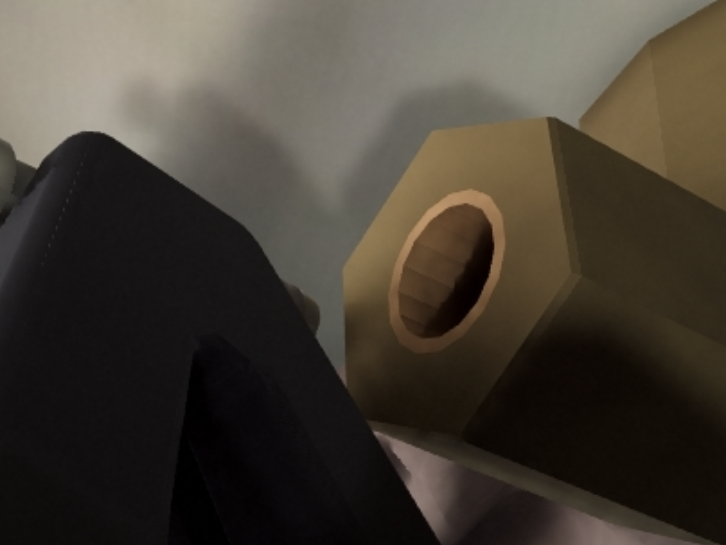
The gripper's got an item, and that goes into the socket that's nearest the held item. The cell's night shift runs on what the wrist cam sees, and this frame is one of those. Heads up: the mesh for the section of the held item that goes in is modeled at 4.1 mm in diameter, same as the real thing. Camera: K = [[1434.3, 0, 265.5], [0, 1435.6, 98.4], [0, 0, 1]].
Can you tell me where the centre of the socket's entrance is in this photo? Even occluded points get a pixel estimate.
[444, 270]
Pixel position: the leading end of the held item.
[299, 321]
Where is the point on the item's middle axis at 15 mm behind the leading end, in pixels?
[142, 254]
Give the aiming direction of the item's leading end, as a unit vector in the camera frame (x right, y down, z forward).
[0.64, 0.37, 0.67]
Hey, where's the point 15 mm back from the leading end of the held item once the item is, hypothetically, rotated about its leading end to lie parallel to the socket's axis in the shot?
[108, 241]
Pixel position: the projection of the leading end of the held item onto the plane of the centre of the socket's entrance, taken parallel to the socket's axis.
[333, 336]
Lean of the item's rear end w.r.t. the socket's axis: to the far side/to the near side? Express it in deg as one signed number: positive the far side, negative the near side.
-17
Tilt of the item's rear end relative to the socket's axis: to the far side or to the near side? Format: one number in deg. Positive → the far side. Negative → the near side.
-17
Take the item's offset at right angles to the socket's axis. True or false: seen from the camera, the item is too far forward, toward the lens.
False
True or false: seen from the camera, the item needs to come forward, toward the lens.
True
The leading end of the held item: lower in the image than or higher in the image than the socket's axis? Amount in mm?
Lower, 6.8 mm
